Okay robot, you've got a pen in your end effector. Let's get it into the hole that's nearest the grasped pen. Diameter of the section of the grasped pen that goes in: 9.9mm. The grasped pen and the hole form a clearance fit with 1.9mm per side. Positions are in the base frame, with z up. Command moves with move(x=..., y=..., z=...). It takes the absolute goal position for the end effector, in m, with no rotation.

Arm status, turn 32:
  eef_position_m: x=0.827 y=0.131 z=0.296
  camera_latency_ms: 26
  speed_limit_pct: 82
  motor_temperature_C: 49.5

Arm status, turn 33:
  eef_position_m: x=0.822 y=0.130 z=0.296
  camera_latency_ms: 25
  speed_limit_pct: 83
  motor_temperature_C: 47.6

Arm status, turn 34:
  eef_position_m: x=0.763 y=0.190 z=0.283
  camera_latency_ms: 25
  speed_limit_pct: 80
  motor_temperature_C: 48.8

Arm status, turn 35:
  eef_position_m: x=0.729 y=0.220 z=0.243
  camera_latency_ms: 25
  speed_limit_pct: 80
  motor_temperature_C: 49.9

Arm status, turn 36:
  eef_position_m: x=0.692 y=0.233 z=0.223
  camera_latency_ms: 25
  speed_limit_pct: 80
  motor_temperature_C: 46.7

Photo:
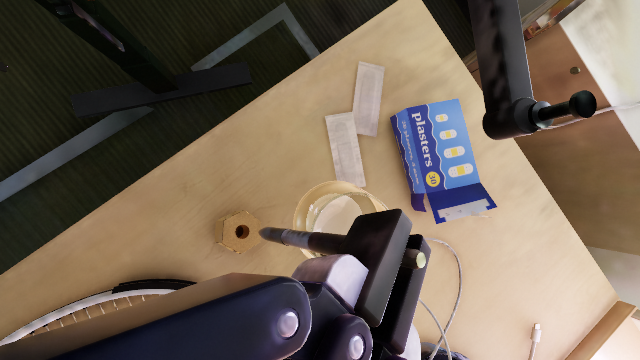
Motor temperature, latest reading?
46.7 C

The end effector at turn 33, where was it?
x=0.822 y=0.130 z=0.296

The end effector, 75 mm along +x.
move(x=0.767, y=0.233, z=0.223)
